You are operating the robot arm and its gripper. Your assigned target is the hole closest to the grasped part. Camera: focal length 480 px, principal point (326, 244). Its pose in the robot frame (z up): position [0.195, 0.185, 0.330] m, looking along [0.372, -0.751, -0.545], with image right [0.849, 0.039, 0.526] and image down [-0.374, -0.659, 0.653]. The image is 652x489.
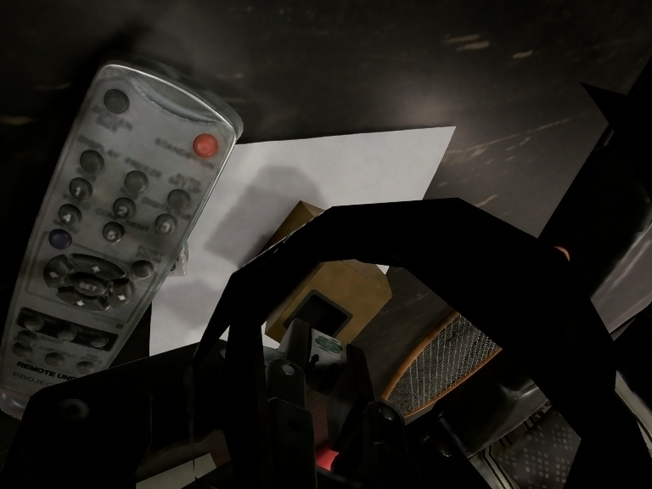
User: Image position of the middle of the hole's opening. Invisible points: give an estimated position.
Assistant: (318, 320)
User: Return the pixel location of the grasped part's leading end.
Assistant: (319, 351)
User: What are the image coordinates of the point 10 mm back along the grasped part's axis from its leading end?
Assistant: (319, 364)
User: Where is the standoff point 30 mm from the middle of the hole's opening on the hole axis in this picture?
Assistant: (319, 360)
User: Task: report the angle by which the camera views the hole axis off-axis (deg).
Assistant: 31
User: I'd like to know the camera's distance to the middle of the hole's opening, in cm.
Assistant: 21.7 cm
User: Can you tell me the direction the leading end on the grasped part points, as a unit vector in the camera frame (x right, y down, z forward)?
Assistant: [-0.01, -0.27, 0.96]
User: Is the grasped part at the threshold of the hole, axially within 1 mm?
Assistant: no
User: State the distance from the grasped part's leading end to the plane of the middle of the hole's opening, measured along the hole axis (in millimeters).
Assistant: 25.9
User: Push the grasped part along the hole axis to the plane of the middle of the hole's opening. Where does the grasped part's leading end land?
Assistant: (318, 317)
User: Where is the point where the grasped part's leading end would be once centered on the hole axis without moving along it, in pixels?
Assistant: (319, 354)
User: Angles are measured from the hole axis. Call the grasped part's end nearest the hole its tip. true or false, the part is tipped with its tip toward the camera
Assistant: false
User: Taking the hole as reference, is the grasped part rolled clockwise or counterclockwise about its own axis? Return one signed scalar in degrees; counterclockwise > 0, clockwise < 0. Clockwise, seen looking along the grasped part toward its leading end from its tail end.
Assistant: 9
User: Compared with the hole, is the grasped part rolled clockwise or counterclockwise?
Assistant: counterclockwise
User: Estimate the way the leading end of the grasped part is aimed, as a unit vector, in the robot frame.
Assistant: [0.45, -0.55, -0.71]
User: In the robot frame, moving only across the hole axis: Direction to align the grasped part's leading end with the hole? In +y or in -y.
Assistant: -y
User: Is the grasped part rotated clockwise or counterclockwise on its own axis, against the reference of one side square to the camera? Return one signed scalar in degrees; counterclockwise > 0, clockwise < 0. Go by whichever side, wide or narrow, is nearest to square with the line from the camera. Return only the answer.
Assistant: -28
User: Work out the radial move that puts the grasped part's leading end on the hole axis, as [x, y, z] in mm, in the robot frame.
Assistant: [-0.5, -1.4, 0.6]
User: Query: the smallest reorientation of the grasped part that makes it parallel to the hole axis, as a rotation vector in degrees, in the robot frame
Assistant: [6, 1, 3]
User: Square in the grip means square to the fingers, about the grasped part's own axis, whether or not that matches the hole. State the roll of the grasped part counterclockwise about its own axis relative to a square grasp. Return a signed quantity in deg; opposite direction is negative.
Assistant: -1
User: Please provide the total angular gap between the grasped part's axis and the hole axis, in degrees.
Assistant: 7
